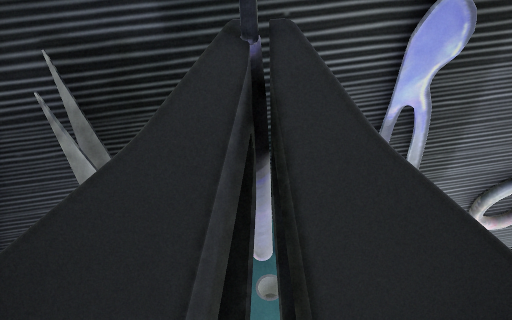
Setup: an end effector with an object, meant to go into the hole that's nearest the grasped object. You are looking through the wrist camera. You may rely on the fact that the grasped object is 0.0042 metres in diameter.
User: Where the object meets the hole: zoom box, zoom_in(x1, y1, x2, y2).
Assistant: zoom_in(210, 110, 420, 320)
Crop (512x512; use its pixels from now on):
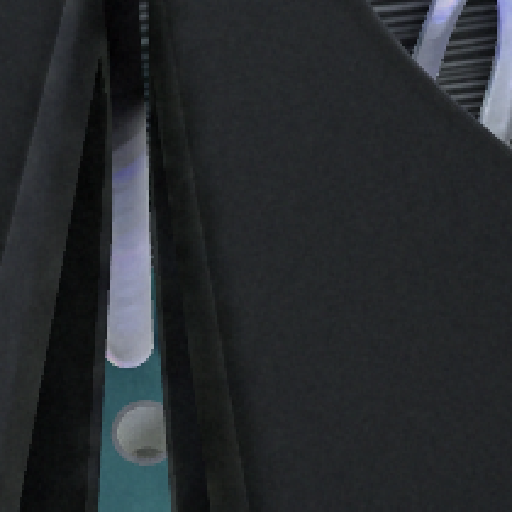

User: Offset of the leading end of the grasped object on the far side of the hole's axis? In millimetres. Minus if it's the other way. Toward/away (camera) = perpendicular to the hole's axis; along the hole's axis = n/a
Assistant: -2.0
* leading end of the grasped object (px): x=127, y=347
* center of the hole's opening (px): x=145, y=432
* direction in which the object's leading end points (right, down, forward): [0.04, 0.60, 0.80]
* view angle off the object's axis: 26 degrees
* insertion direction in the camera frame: [0.04, 0.61, 0.79]
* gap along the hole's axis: 22.0 mm
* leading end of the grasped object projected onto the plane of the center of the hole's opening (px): x=134, y=452
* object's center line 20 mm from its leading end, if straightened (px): x=118, y=214
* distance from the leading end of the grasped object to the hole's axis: 2.3 mm
